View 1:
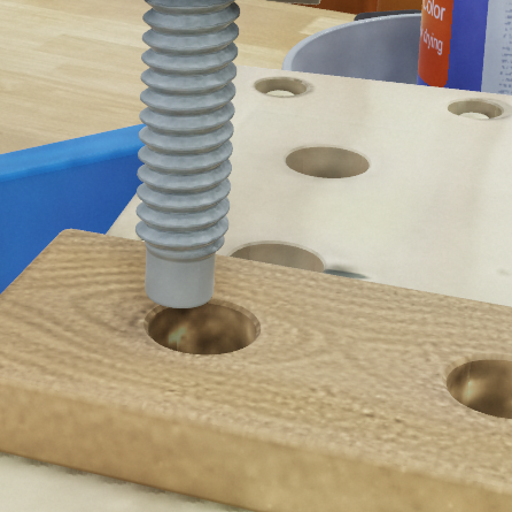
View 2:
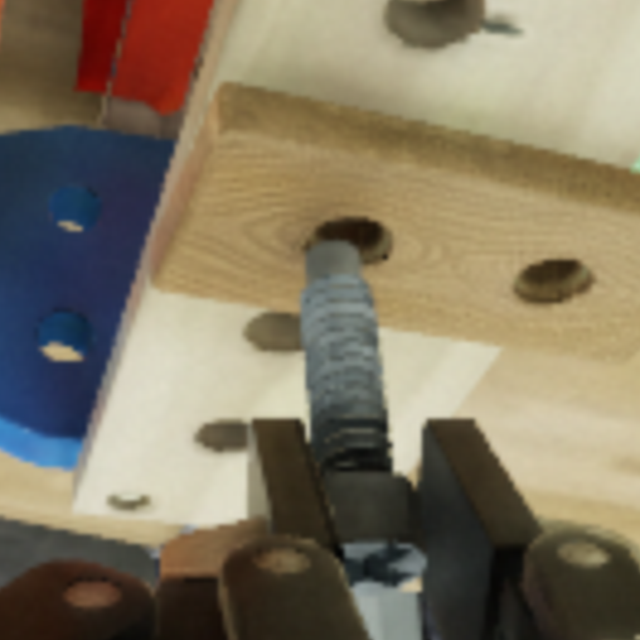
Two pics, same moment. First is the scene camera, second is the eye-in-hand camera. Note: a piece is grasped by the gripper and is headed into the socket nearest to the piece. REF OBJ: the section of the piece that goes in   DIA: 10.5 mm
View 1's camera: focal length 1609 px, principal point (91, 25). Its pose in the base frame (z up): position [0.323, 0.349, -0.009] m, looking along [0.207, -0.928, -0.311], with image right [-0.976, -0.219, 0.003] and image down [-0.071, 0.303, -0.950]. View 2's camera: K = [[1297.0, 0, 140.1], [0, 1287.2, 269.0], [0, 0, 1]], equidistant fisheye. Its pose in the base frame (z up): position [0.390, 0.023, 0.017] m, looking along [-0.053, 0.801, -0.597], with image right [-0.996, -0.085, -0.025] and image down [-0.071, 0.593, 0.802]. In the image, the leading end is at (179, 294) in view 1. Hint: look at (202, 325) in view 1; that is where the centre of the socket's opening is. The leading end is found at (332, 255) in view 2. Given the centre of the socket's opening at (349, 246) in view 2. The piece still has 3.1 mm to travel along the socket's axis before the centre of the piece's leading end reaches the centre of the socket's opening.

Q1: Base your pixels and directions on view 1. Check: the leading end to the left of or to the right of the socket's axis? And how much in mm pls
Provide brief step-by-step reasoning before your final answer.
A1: Leading end at (179, 294), socket at (202, 325)
Gap along the axis ≈ 3.1 mm
Pushed straight in, it lands at (178, 317)
Its miss has a component of 24.0 px left
Scale that way ≈ 8.2 px/mm
Offset = 24.0 / 8.2 = 2.9 mm
Final answer: Left, 2.9 mm
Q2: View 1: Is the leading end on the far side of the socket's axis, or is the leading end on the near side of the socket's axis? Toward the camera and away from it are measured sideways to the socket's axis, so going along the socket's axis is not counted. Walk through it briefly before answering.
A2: View 1: leading end at (179, 294), socket at (202, 325)
View 2: leading end at (332, 255), socket at (349, 246)
Let g be the gap along the axis, d the offset away from view 1's camera, and s the offset to the right in view 1
s ≈ -2.9 mm
In view 1 it looks 3.6 mm out along the axis: 0.88 g + 0.48 d = 3.6
In view 2 it looks 1.2 mm out along the axis: 0.79 g - 0.6 d + 0.07 s = 1.2
Solving: g = 3.1 mm, d = 1.8 mm
Final answer: Far side
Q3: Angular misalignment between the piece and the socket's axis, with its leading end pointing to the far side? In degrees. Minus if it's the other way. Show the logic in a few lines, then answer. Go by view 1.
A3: If it were straight, the piece would be seen about 62° from end-on
It's seen about 64° from end-on
Its back end leans 64 - 62 = 2° to the far side, so its leading end points to the near side
Final answer: -2
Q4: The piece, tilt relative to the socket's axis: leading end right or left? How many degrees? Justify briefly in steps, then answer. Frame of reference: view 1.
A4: Leading end at (179, 294)
30 mm back along its center line: (189, 61)
If it were straight, that would be at (184, 62)
The difference has a component of 4.9 px right
At about 8.6 px/mm, that's 4.9 / 8.6 = 0.6 mm
Its back end leans asin(0.6 / 30) = 1° that way, so its leading end points left
Final answer: Left, 1°
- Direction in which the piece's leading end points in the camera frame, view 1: [-0.02, 0.96, 0.29]
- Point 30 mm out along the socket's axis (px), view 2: (363, 413)
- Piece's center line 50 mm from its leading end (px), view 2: (360, 555)
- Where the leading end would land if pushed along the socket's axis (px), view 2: (330, 239)
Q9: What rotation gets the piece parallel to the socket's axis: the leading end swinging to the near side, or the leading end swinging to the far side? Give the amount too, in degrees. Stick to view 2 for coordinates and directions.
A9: Near side, 1°
